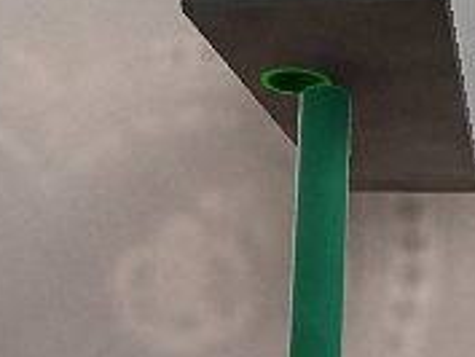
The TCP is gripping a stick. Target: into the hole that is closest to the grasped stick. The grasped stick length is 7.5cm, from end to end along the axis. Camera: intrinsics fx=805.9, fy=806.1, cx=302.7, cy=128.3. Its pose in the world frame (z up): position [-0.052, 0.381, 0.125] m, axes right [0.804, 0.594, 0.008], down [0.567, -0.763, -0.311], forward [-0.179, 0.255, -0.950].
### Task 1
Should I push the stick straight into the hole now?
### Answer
Not yet. Tilt the stick's back end 5 degrees nearer to the camera, pivoting on its leading end. Shift the stick 3.1 mm to the left and 3.0 mm further from the camera. Then guide it straight in.
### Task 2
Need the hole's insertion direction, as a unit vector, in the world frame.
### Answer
[-0.54, 0.84, 0.00]
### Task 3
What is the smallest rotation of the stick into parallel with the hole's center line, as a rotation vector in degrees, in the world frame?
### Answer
[-4, -3, -1]
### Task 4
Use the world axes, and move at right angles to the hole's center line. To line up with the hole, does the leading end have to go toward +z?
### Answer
no
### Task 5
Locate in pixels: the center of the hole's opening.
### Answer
(296, 82)
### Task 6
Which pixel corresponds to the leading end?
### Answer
(325, 91)
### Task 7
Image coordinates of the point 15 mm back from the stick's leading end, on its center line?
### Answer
(319, 242)
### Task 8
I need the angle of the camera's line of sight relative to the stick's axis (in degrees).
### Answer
74 degrees
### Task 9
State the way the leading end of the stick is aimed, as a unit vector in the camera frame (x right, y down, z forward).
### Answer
[0.04, -0.97, 0.23]
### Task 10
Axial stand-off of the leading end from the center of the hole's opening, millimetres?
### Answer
1.9 mm
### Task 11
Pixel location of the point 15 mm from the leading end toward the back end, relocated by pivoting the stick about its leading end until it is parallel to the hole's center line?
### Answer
(316, 240)
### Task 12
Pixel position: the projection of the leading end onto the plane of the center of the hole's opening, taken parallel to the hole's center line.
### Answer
(326, 73)
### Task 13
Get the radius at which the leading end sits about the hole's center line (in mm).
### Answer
4.3 mm
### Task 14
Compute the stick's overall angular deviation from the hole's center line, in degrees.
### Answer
5 degrees
